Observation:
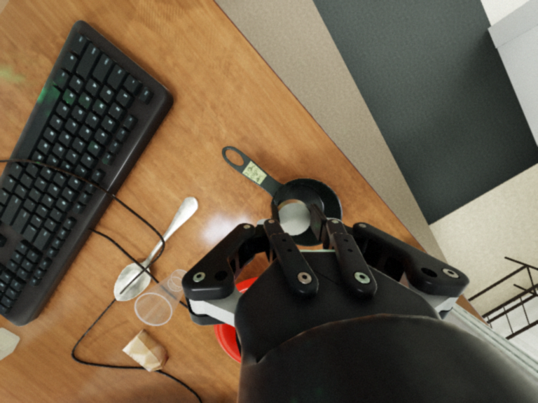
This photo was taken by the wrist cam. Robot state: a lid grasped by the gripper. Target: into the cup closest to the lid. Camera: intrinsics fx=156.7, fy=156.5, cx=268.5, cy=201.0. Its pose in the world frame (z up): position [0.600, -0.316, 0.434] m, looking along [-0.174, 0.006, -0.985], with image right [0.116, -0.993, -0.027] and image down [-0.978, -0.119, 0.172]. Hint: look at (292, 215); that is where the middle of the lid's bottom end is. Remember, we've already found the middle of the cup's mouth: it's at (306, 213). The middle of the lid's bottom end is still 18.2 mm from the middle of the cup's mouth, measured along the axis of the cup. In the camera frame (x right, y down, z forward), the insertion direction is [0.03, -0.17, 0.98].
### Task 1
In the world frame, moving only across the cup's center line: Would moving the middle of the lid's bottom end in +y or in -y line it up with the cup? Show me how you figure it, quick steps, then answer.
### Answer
Move right ≈ 19.3 mm, along [0.12, -0.99, 0.00]
Move down in the image ≈ 1.9 mm, along [-0.99, -0.12, 0.00]
y: 19.3 × -0.99 + 1.9 × -0.12 = -19.3 mm
Final answer: -y
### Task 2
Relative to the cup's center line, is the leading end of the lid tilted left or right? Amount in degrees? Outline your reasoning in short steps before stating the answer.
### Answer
Leading end at (292, 215)
10 mm back along its center line: (293, 219)
If it were straight, that would be at (293, 218)
The difference has a component of 0.4 px right
At about 0.97 px/mm, that's 0.4 / 0.97 = 0.4 mm
Its back end leans asin(0.4 / 10) = 2° that way, so its leading end points left
Final answer: left, 2°
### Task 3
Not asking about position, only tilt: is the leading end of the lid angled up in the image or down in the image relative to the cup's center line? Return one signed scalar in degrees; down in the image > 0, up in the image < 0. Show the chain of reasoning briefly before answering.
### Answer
Leading end at (292, 215)
10 mm back along its center line: (293, 219)
If it were straight, that would be at (293, 218)
The difference has a component of 1.1 px down in the image
At about 0.94 px/mm, that's 1.1 / 0.94 = 1.2 mm
Its back end leans asin(1.2 / 10) = 7° that way, so its leading end points up in the image
Final answer: -7
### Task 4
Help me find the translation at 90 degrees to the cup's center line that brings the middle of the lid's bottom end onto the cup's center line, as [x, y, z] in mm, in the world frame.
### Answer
[0.4, -19.3, 0.0]
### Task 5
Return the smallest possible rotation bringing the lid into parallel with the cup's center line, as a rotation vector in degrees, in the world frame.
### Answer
[-3, 7, 0]
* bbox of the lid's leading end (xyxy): [274, 199, 309, 231]
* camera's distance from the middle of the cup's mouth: 19.5 cm
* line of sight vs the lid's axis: 24°
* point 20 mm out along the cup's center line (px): (310, 218)
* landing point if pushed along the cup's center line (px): (290, 211)
